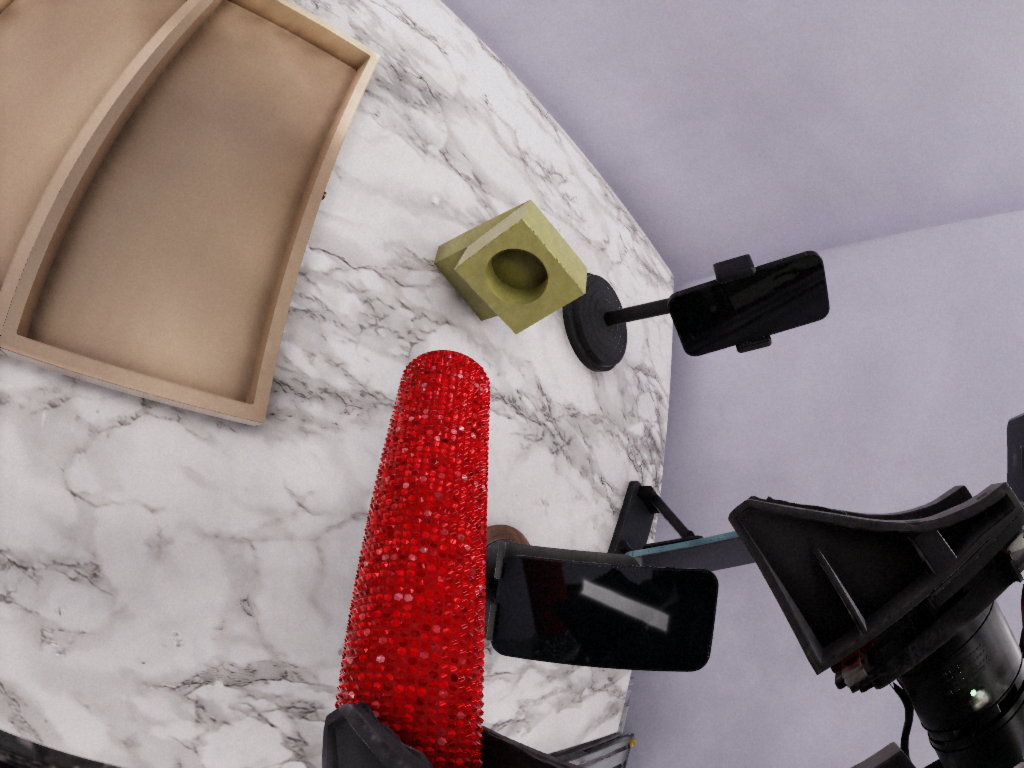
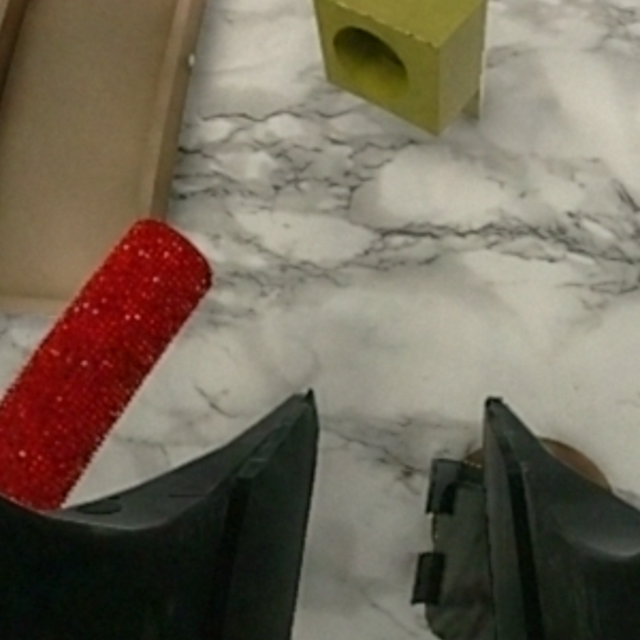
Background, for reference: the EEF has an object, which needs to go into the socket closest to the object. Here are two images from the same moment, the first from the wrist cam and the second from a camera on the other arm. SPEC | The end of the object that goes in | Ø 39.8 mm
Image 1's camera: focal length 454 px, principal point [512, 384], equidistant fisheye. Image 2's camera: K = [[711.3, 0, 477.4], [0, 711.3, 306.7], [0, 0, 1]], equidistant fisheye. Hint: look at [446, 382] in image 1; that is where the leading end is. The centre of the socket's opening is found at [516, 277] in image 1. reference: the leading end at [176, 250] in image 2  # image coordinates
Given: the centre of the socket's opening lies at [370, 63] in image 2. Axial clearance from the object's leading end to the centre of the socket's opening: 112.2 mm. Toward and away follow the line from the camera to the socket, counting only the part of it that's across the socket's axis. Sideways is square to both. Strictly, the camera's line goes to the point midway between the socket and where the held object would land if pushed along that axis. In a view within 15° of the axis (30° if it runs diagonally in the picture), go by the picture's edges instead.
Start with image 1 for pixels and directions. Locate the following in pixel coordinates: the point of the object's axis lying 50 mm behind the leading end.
[433, 472]
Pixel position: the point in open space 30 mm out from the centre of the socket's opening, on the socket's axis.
[507, 301]
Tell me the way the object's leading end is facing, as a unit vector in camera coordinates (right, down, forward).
[-0.01, -0.66, 0.75]
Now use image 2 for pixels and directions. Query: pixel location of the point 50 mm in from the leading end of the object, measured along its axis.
[99, 352]
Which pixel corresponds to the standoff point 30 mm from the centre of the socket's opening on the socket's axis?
[327, 109]
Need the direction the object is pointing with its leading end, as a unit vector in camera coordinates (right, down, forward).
[0.41, -0.76, 0.50]
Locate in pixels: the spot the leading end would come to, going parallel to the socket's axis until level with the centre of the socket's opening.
[346, 59]
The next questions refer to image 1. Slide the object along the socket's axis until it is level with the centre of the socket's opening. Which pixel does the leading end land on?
[496, 266]
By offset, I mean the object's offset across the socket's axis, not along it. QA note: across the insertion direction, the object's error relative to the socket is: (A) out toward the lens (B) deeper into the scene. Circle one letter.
A
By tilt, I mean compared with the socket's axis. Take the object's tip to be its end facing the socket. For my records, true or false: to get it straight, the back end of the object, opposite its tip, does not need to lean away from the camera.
False
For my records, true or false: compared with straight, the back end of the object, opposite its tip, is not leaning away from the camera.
True
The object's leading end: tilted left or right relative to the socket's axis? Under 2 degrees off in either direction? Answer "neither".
left
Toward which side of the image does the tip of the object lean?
Left
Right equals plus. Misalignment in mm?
-14 mm
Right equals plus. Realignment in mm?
14 mm
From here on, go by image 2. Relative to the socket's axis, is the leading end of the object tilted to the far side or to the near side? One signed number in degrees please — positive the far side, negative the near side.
10
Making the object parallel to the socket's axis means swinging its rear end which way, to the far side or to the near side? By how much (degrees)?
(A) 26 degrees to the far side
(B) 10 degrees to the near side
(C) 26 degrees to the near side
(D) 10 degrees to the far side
D
